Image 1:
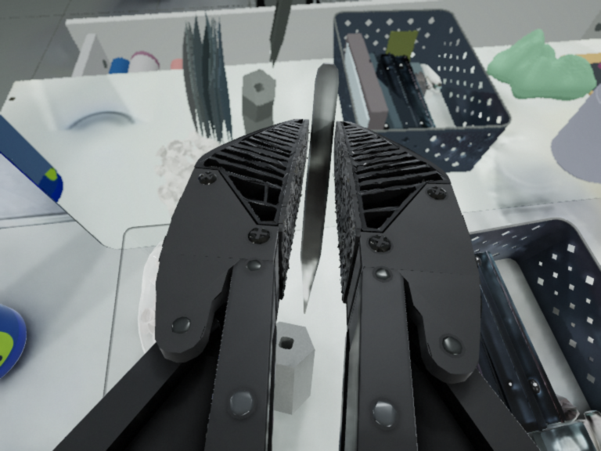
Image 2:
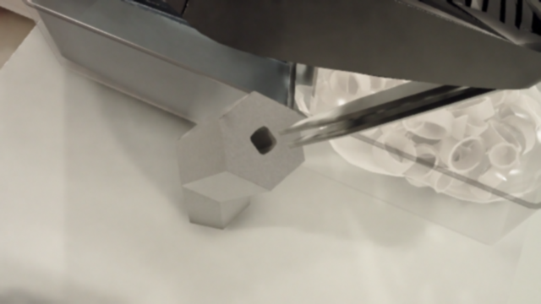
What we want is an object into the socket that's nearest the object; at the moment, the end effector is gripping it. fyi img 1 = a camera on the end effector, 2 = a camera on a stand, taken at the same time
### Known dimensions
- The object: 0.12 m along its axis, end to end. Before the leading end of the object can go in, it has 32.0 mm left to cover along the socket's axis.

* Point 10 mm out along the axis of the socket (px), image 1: (286, 331)
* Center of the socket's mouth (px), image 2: (263, 140)
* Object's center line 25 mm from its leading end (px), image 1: (308, 273)
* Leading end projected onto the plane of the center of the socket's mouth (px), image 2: (240, 154)
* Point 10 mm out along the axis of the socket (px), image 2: (276, 135)
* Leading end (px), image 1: (305, 309)
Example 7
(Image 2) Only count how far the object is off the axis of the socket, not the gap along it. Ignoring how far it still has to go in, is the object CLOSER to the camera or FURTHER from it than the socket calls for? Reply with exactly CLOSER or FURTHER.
CLOSER
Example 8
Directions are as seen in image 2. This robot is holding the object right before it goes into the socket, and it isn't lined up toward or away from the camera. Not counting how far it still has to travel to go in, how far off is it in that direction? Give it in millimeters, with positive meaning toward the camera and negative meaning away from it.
+10.2 mm
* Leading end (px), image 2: (284, 138)
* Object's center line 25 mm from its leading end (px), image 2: (329, 124)
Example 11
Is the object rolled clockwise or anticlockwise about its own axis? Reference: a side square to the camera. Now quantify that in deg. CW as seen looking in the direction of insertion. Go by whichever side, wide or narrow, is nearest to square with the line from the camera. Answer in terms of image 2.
Anticlockwise, 22°
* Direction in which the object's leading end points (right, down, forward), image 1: [-0.06, 0.85, 0.53]
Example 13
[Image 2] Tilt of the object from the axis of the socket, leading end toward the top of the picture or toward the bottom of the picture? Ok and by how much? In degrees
Up, 1°
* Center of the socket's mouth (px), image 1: (286, 342)
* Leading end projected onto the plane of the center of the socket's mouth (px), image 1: (302, 348)
